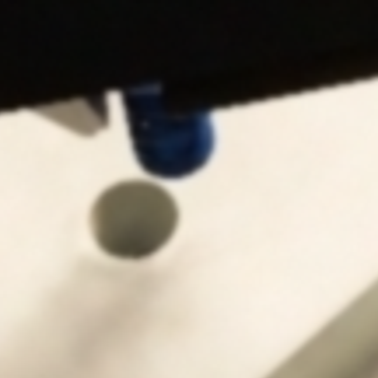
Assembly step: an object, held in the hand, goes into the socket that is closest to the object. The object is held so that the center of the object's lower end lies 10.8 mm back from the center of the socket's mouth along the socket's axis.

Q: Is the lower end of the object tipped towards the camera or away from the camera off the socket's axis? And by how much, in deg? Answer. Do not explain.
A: away, 2 degrees
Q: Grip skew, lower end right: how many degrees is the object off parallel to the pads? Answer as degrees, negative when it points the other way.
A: -4
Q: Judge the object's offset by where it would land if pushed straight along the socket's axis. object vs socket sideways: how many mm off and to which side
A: 5.8 mm, right
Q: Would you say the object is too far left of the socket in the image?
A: No
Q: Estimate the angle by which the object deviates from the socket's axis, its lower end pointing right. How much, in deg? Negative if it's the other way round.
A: -1
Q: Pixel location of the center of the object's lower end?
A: [174, 145]
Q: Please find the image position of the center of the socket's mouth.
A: [132, 218]
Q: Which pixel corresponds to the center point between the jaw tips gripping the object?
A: [171, 86]
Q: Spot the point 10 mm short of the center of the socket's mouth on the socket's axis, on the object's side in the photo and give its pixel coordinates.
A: [119, 167]
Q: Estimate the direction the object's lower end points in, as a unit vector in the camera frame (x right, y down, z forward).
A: [0.10, 0.49, 0.86]
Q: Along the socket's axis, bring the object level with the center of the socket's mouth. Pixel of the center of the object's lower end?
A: [188, 201]
